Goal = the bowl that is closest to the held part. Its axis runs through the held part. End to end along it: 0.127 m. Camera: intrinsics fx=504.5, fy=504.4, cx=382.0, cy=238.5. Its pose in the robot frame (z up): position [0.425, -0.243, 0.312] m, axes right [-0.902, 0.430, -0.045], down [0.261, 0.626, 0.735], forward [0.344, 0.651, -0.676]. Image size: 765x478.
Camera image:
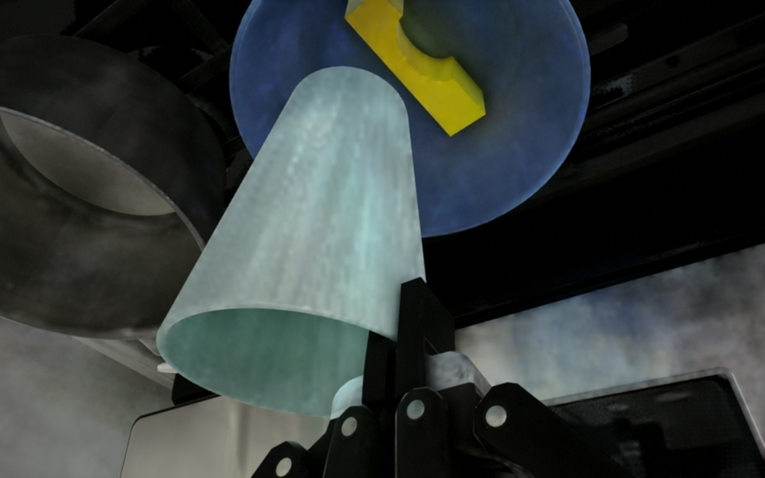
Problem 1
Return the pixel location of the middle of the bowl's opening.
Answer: (405, 118)
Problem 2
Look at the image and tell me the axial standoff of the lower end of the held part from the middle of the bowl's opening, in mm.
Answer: 3.8
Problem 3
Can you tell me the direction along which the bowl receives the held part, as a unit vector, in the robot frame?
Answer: [0.00, 0.00, -1.00]
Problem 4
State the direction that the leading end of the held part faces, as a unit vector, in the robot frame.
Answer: [-0.09, -0.07, -0.99]
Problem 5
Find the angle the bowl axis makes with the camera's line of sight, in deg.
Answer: 34.0
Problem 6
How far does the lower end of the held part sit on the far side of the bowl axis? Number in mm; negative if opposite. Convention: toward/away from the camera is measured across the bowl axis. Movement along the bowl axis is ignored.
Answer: -1.8
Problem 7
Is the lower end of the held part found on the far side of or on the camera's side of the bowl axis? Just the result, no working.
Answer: camera's side
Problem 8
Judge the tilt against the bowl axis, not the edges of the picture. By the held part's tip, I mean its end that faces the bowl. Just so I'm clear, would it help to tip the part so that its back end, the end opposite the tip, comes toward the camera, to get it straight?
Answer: Yes
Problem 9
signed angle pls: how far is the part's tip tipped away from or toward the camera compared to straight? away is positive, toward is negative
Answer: -6.2°
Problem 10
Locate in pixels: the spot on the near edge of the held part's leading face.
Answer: (350, 64)
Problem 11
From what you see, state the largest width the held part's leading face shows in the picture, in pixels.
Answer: 116
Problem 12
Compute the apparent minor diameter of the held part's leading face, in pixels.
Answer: 90
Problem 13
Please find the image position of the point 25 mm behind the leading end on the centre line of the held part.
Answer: (342, 151)
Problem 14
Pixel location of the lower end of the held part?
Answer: (349, 114)
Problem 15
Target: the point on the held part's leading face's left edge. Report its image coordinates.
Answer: (292, 107)
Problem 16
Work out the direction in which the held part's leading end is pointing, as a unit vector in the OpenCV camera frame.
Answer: [0.09, -0.80, 0.59]
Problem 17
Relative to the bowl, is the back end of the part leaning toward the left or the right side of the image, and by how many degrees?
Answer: Toward the left side, 2.1 degrees
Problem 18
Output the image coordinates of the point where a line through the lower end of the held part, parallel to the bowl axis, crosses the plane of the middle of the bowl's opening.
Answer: (350, 110)
